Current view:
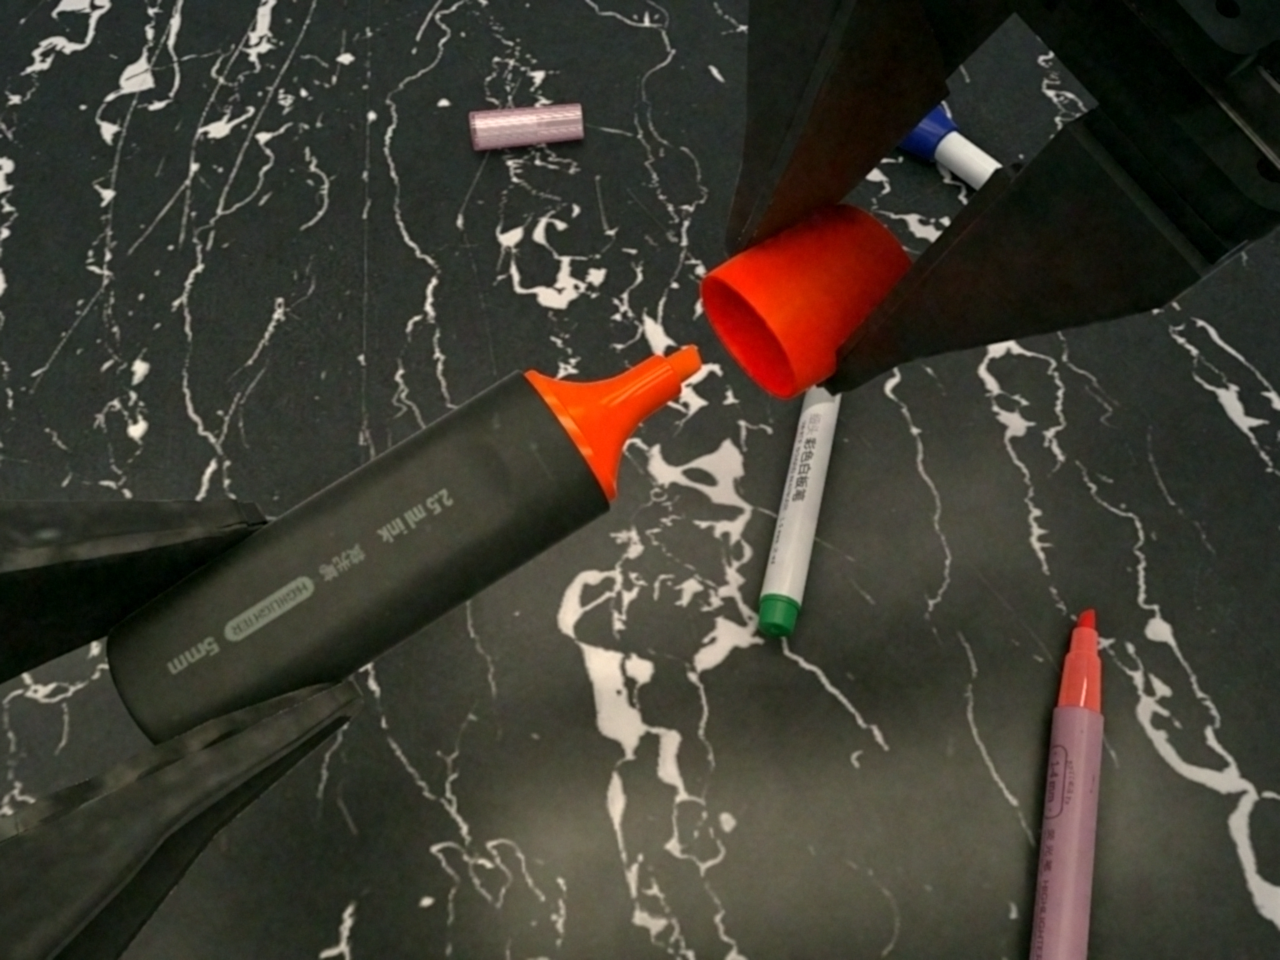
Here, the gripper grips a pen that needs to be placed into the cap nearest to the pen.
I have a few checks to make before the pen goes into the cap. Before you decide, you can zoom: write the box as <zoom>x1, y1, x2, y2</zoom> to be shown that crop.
<zoom>560, 200, 860, 500</zoom>
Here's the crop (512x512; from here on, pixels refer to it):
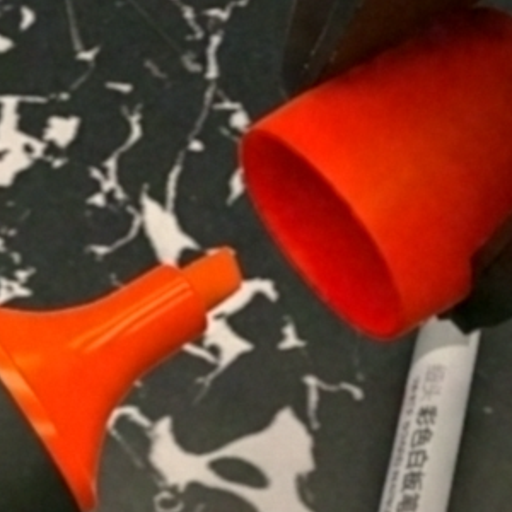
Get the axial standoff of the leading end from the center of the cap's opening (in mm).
11 mm
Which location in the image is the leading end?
[240, 263]
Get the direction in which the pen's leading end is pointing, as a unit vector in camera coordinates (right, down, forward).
[0.82, -0.53, 0.19]
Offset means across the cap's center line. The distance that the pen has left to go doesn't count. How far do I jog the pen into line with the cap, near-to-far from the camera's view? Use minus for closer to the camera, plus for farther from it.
+4 mm
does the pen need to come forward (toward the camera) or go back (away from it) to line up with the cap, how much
back, 4 mm
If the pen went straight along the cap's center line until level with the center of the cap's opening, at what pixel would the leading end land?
[327, 210]
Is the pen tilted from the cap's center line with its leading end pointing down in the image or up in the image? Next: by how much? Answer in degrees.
up, 0.9 degrees
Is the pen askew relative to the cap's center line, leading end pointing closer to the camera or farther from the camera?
closer
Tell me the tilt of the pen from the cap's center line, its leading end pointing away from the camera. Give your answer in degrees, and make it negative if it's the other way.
-7.3
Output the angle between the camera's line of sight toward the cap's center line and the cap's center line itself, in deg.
61.9 degrees
